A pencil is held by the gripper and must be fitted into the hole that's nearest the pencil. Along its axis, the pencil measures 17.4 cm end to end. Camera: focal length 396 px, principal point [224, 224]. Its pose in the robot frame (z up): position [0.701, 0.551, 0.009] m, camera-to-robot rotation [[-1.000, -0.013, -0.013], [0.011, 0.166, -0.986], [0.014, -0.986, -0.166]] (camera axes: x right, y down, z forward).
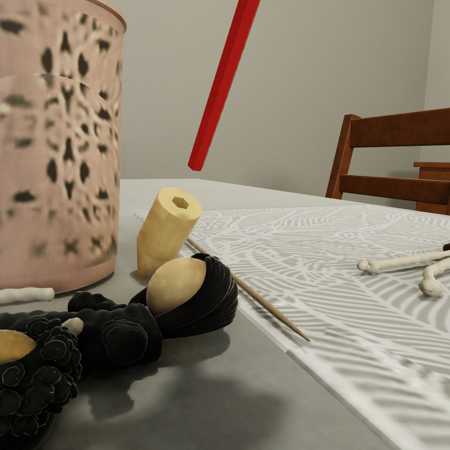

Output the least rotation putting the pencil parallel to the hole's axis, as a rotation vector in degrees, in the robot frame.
[5, -7, 6]

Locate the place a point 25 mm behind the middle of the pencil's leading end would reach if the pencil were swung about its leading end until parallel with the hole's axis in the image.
[220, 119]

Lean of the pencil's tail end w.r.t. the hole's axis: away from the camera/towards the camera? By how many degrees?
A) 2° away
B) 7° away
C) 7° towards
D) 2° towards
C

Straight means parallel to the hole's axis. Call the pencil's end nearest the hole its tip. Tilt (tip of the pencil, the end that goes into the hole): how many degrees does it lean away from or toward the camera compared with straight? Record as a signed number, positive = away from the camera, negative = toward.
7°

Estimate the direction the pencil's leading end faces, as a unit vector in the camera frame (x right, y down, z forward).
[-0.31, 0.68, 0.66]

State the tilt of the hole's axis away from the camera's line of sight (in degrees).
56

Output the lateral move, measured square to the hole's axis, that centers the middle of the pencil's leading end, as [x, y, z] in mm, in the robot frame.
[-1.3, 1.4, -1.5]

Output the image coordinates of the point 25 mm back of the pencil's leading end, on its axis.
[211, 118]

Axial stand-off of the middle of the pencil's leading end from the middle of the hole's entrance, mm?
19.6 mm

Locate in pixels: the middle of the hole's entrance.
[180, 202]

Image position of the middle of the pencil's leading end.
[195, 166]

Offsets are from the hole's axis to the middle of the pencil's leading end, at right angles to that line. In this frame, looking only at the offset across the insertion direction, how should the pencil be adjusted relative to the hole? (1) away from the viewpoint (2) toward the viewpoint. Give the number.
2

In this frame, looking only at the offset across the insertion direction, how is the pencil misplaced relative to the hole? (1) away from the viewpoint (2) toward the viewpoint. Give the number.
1
